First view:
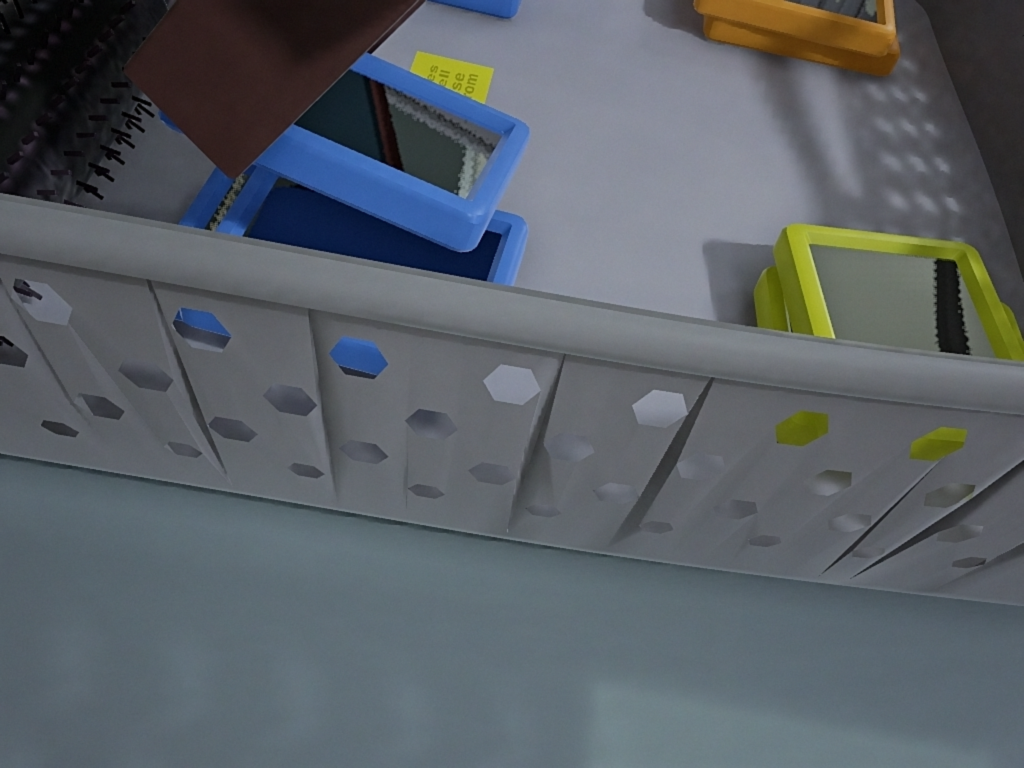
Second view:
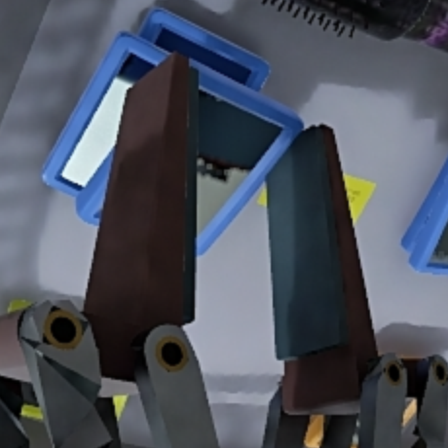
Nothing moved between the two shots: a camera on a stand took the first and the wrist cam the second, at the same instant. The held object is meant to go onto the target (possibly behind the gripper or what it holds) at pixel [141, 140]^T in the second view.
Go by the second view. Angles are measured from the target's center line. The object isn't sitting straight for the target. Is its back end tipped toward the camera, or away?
Away
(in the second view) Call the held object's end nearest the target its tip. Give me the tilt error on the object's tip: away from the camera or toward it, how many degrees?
Toward the camera, 15°
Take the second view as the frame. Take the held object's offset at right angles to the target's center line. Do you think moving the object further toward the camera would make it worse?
No
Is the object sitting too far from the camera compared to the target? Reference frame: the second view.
Yes
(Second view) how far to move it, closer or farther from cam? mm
closer, 3.7 mm
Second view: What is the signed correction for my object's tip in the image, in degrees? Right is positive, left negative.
2°
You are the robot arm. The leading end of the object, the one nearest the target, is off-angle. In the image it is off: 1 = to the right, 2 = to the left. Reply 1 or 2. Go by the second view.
2
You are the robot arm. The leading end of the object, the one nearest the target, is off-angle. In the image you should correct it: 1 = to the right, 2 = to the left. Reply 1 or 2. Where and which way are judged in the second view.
1
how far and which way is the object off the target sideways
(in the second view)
10.1 mm right
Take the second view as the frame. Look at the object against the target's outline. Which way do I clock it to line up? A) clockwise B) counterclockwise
B
